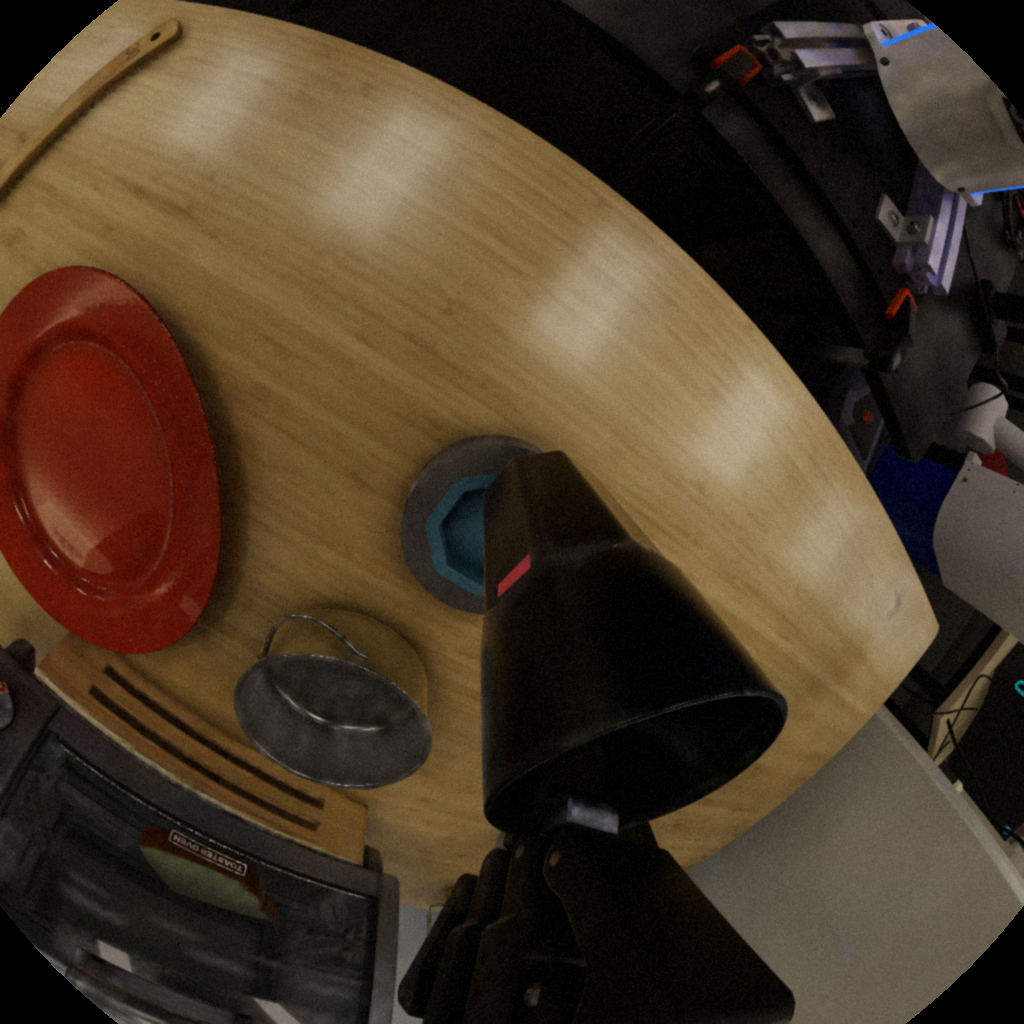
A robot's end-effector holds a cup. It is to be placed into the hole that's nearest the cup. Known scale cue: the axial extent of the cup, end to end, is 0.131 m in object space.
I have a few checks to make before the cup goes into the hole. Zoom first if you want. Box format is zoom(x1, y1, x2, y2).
zoom(330, 340, 880, 890)
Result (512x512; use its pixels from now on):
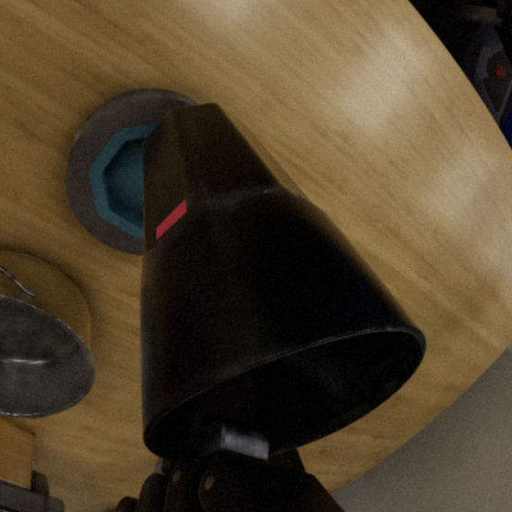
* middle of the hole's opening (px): (153, 183)
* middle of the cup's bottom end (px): (196, 151)
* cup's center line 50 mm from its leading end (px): (221, 218)
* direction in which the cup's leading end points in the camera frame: [-0.15, -0.53, 0.84]
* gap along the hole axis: 19.8 mm
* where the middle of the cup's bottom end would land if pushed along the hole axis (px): (189, 138)
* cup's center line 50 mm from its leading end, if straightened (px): (221, 197)
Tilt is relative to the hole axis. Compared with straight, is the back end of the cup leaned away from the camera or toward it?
Away from the camera
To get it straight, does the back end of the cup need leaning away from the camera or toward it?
Toward the camera
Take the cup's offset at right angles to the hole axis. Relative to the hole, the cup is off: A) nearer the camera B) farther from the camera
A
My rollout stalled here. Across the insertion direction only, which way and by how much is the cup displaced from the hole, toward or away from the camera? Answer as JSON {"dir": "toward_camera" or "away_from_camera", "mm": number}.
{"dir": "toward_camera", "mm": 17.8}
